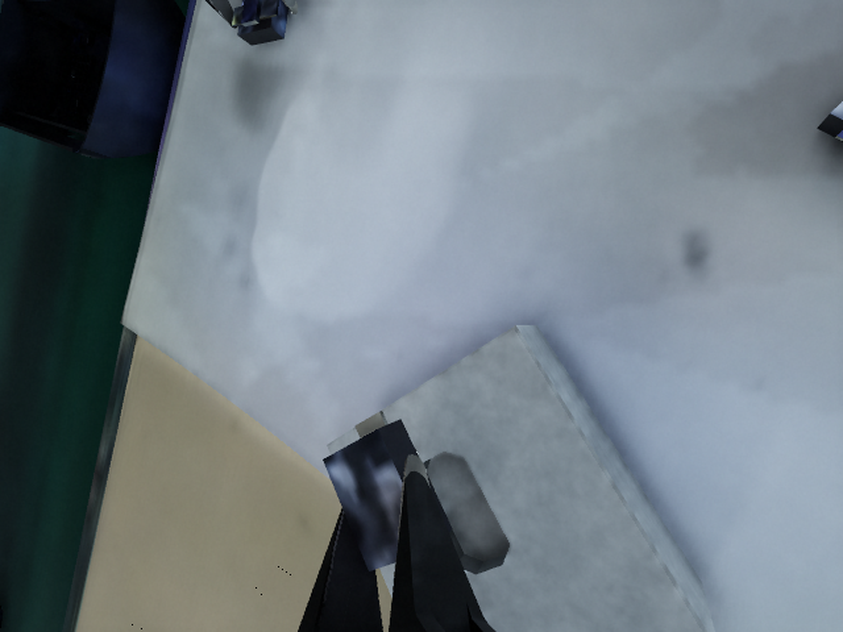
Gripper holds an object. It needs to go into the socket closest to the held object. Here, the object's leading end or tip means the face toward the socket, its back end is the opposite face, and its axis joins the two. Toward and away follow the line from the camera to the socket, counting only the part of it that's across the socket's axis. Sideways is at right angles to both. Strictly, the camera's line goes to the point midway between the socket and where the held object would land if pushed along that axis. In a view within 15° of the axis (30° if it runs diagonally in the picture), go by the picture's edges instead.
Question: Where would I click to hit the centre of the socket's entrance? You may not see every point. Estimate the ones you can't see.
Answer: (459, 511)
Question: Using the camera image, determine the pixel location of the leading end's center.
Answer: (404, 479)
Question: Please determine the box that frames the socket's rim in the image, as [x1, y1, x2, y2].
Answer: [417, 453, 507, 573]
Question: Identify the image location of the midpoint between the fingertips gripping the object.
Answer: (384, 471)
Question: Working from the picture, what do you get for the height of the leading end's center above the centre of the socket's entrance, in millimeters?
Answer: 30.8 mm
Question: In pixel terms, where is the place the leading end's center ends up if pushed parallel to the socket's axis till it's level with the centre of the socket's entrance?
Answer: (455, 446)
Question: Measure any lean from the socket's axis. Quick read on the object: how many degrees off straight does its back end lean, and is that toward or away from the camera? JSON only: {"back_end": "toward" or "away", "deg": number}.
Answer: {"back_end": "away", "deg": 3.3}
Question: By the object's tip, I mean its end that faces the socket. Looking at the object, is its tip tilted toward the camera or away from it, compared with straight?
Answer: toward
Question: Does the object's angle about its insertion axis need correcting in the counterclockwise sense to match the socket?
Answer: Yes.
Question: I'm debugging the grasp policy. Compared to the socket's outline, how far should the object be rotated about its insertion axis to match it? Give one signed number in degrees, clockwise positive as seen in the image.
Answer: -2.1°
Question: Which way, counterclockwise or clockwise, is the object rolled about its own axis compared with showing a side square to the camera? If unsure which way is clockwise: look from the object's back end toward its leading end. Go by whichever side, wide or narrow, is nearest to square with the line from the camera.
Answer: clockwise
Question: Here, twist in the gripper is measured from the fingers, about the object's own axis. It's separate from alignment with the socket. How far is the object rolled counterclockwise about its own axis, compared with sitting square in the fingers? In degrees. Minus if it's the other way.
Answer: -1.0
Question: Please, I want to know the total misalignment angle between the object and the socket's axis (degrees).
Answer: 3.3°
